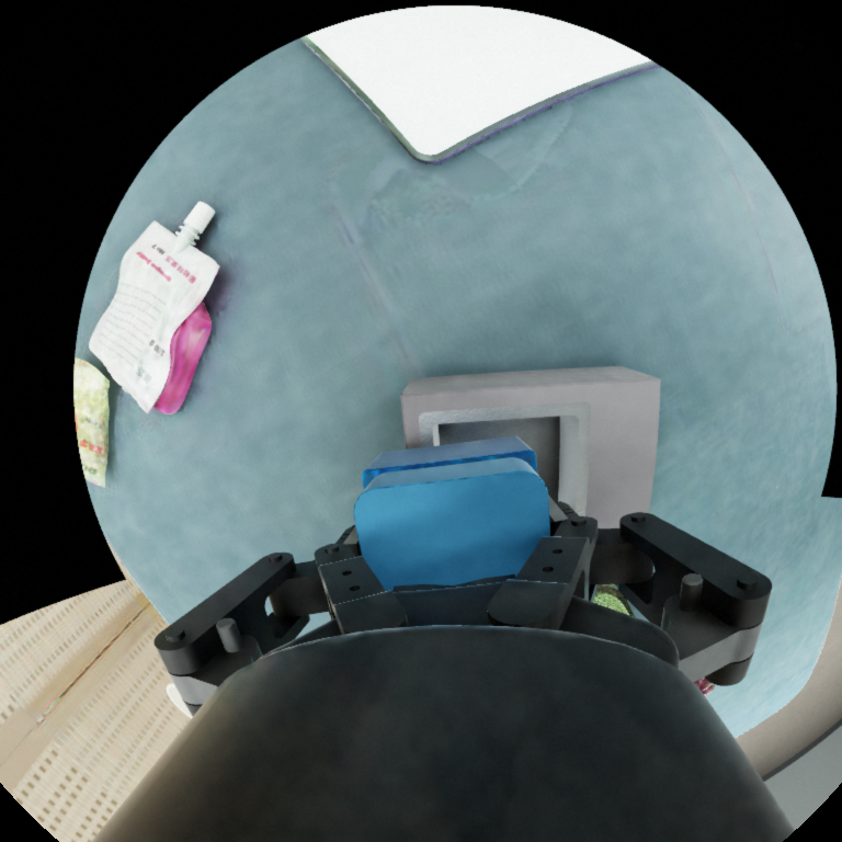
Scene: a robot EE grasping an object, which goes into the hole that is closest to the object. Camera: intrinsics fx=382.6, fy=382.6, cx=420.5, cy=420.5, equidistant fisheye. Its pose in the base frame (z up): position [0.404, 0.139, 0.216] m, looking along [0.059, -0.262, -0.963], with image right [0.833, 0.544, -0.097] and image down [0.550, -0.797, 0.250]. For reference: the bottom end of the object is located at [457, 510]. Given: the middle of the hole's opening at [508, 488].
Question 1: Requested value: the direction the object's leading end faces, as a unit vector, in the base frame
[0.07, -0.13, -0.99]
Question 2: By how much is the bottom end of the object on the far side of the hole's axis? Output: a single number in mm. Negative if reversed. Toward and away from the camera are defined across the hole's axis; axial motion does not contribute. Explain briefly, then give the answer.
Leading end at [457, 510], hole at [508, 488]
Gap along the axis ≈ 7.8 mm
Pushed straight in, it lands at [457, 502]
Its miss has a component of 7.4 px away from the camera
Scale that way ≈ 1.87 px/mm
Offset = 7.4 / 1.87 = 4.0 mm
Answer: 4.0
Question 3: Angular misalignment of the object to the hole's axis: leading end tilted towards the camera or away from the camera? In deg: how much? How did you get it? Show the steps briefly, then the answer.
Leading end at [457, 510]
50 mm back along its center line: [457, 558]
If it were straight, that would be at [455, 575]
The difference has a component of 16.6 px towards the camera
At about 2.31 px/mm, that's 16.6 / 2.31 = 7.2 mm
Its tail end leans asin(7.2 / 50) = 8° that way, so its leading end points away from the camera
Answer: 8° away
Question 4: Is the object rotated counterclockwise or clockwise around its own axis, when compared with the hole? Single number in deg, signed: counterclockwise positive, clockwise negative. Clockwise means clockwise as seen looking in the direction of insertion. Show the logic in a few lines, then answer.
Across its leading end, its midline runs from [390, 516] to [524, 501]
Matched to the hole, that would run from [390, 513] to [524, 505]
So it's rolled about 3° counterclockwise
Answer: 3
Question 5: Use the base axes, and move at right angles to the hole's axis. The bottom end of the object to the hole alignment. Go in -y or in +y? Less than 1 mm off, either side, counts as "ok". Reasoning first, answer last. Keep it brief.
Move right ≈ 25.2 mm, along [0.73, 0.68, 0.00]
Move away from the camera ≈ -4.0 mm, along [0.68, -0.73, 0.00]
y: 25.2 × 0.68 + -4.0 × -0.73 = 20.1 mm
Answer: +y
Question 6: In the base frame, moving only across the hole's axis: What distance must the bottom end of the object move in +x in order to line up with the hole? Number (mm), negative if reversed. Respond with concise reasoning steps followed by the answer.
Move right ≈ 25.2 mm, along [0.73, 0.68, 0.00]
Move away from the camera ≈ -4.0 mm, along [0.68, -0.73, 0.00]
x: 25.2 × 0.73 + -4.0 × 0.68 = 15.7 mm
Answer: 15.7
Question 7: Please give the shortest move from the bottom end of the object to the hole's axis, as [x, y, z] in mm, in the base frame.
[15.8, 20.0, 0.0]
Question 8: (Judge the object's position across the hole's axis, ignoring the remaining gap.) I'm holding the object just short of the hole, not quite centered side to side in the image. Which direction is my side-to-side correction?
Rightward.
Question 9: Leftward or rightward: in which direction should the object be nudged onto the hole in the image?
Rightward
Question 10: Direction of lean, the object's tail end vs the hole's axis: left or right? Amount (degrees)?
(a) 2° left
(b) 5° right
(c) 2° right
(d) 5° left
c
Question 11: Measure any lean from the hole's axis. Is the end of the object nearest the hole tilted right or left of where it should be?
left
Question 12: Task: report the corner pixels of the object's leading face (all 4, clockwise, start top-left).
[380, 452], [518, 434], [527, 561], [400, 574]
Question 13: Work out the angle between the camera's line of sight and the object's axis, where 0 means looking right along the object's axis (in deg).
19
